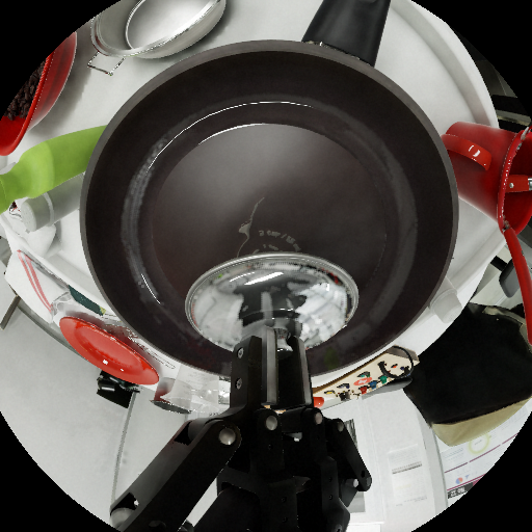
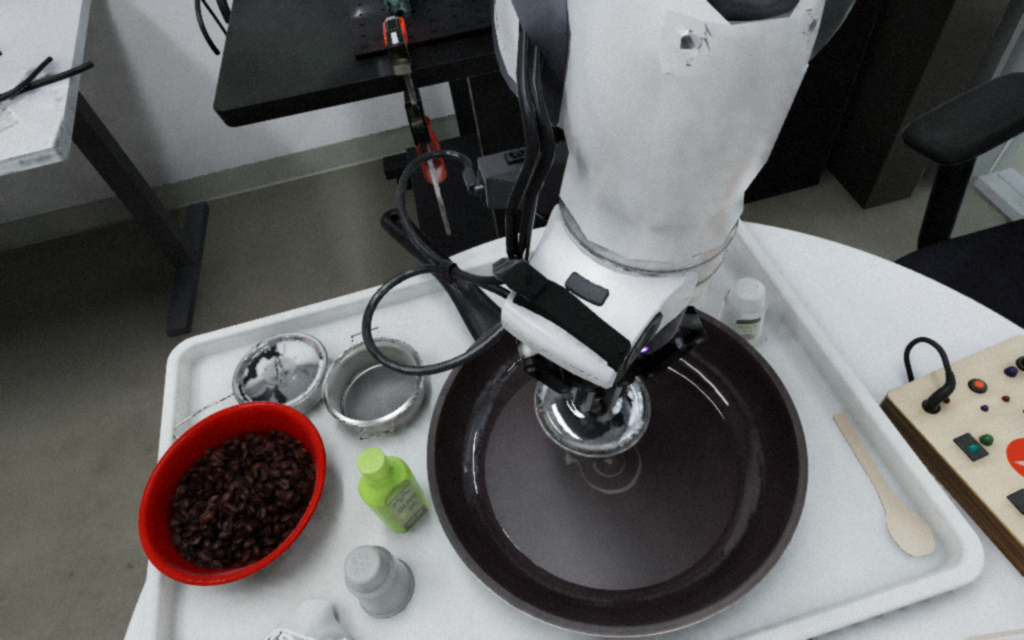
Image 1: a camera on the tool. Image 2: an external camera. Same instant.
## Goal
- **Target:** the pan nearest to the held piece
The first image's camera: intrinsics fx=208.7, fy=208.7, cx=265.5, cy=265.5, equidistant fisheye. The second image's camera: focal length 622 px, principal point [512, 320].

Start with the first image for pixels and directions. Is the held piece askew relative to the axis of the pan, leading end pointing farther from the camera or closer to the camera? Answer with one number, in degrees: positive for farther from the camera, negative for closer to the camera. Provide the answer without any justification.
-7

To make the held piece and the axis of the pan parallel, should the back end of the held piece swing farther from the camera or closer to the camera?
Closer
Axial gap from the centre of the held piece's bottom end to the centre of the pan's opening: 31.4 mm
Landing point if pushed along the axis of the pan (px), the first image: [272, 280]
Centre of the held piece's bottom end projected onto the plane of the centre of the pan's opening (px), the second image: [592, 421]
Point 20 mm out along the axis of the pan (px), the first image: [271, 318]

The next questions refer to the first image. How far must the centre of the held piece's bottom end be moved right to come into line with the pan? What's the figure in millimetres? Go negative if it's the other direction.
-1.0
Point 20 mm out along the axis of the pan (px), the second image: [607, 420]
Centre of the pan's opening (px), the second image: [607, 431]

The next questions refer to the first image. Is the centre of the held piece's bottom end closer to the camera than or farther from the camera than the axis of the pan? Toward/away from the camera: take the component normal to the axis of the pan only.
Closer

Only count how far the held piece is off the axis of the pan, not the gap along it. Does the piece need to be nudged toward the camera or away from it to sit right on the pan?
Away from it
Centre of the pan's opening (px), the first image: [270, 296]
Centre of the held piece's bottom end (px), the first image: [273, 317]

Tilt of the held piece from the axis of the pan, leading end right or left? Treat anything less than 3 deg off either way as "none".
none

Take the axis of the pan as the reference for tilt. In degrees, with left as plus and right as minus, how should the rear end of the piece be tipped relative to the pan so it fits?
+2°
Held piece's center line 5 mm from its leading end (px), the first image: [273, 324]
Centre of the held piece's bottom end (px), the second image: [592, 403]
